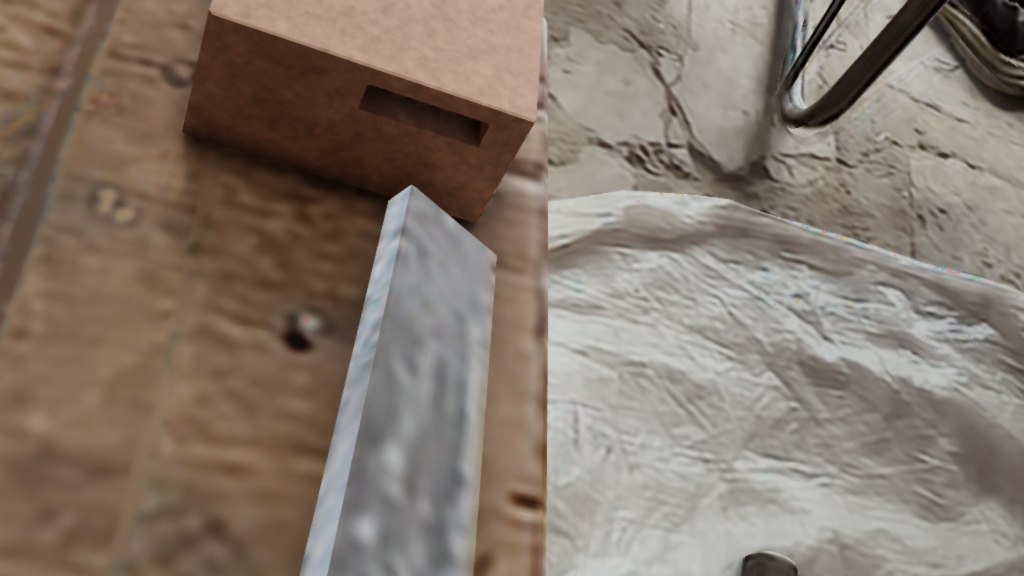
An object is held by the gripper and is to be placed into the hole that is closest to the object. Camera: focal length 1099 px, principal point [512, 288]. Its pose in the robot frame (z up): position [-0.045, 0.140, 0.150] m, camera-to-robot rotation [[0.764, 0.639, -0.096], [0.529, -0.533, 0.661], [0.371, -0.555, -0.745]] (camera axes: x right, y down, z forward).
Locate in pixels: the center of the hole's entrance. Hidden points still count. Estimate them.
[424, 116]
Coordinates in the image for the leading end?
[447, 227]
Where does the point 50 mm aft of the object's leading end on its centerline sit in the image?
[409, 469]
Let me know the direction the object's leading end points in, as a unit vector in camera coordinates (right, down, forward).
[0.05, -0.66, 0.75]
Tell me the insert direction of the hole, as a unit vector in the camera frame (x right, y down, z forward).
[0.06, -0.79, 0.62]
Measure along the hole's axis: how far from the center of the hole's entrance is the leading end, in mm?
19.5 mm
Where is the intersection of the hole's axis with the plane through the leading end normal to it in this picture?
[411, 201]
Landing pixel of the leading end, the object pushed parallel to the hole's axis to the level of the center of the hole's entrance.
[457, 142]
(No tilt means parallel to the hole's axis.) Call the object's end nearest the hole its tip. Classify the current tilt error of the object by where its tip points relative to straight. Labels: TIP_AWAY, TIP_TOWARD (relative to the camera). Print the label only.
TIP_AWAY
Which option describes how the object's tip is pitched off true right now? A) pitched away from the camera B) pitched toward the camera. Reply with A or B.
A
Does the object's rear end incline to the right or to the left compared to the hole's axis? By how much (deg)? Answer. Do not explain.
left, 1 degree
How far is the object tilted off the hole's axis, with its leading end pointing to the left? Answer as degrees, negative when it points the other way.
-1
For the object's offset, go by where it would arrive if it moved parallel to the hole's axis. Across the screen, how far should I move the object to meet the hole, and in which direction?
6.2 mm to the left
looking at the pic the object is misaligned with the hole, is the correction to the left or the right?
to the left
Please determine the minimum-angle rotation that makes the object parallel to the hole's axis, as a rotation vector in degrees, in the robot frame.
[8, 5, 4]
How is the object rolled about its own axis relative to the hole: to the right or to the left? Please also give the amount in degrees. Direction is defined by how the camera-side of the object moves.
right, 27 degrees
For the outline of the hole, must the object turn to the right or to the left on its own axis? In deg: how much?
left, 27 degrees
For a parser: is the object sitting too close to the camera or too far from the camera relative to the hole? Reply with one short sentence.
It is too far from the camera.
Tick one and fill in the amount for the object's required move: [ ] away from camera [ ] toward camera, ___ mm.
Toward camera, 4.8 mm
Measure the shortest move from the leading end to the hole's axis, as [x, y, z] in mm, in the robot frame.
[-6.1, -3.7, 3.3]
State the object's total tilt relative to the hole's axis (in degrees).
10 degrees
